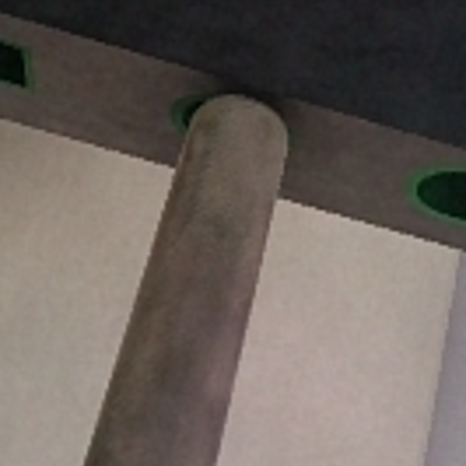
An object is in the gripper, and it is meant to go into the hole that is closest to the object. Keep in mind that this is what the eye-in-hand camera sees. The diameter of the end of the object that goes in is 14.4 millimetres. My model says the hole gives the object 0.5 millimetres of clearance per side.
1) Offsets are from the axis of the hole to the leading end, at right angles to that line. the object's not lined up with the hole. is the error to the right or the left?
to the right

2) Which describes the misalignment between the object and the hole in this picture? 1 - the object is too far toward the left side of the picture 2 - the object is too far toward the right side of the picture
2

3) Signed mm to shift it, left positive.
1 mm

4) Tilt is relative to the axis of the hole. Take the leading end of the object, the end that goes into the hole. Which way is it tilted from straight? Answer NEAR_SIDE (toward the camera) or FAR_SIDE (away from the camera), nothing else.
FAR_SIDE

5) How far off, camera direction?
5 mm too close to the camera.
